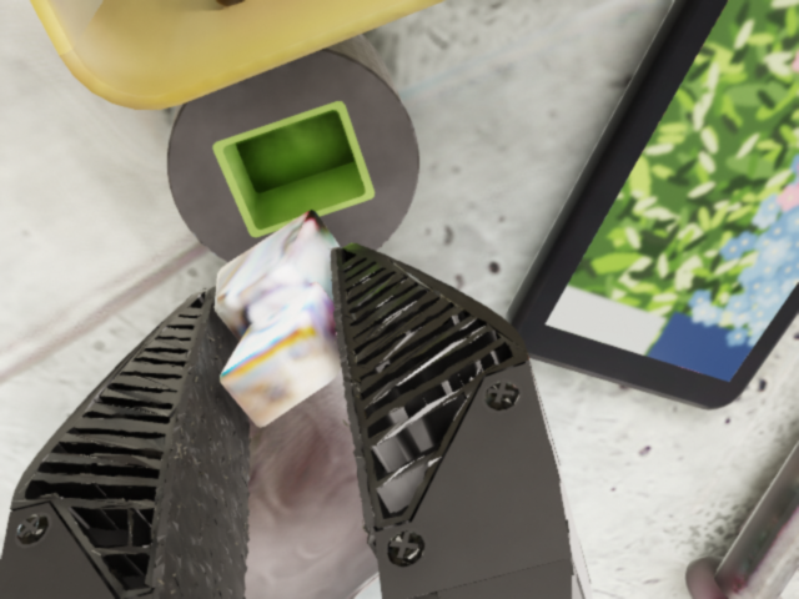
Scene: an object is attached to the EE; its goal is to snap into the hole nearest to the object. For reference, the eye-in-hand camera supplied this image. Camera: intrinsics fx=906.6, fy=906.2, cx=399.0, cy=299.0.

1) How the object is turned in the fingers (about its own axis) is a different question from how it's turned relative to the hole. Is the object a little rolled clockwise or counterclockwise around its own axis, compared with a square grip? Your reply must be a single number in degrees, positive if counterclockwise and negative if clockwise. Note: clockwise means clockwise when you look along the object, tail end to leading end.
14
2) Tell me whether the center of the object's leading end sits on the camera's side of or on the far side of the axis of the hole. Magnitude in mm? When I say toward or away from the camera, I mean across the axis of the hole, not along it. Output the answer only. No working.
far side, 12.2 mm
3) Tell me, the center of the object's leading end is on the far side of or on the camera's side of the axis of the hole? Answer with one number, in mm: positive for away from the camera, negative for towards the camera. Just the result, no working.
12.2
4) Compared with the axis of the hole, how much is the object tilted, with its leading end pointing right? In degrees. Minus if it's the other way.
-1
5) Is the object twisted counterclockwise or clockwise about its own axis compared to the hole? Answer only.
counterclockwise
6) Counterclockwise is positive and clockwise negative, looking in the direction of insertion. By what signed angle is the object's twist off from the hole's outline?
+14°
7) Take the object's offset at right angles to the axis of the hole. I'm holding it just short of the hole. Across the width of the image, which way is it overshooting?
To the left.
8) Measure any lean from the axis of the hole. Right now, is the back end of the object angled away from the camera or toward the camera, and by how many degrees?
Toward the camera, 7 degrees
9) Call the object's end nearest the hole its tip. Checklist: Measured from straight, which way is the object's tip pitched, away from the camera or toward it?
The tip is pitched 7° away from the camera.
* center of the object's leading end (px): (290, 273)
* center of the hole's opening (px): (295, 171)
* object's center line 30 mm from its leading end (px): (300, 337)
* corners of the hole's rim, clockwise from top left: (221, 147), (337, 108), (367, 194), (257, 231)
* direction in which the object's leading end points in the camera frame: [-0.16, -0.38, 0.91]
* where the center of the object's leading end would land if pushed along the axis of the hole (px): (286, 225)
